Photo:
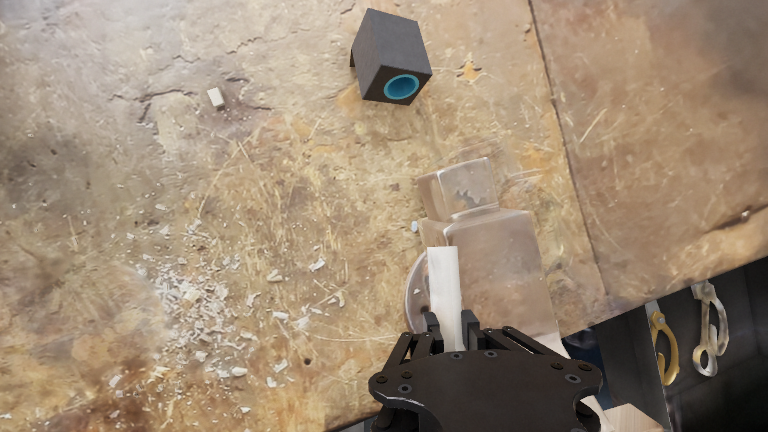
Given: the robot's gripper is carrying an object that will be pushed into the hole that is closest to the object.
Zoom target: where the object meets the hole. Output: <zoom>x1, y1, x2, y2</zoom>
<zoom>250, 30, 630, 410</zoom>
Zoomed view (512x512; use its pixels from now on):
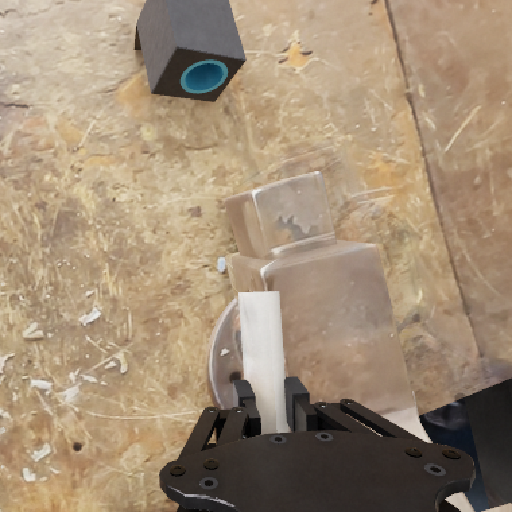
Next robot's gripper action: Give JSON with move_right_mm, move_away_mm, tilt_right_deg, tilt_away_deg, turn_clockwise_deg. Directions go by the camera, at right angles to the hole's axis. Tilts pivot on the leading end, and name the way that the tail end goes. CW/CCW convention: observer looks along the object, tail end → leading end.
{"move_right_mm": -0.2, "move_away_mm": 0.0, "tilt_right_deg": 10, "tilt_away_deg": -12, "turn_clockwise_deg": 0}
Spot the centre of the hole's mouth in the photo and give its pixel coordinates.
(204, 77)
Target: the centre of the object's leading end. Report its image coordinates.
(258, 291)
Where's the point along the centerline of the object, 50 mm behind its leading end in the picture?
(266, 402)
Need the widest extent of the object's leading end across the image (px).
41 px
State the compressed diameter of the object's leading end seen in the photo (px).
2 px
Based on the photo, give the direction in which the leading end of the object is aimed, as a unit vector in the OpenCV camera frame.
[-0.05, -1.00, 0.06]
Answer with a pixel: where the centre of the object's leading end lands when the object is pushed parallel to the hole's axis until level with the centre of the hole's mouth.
(204, 77)
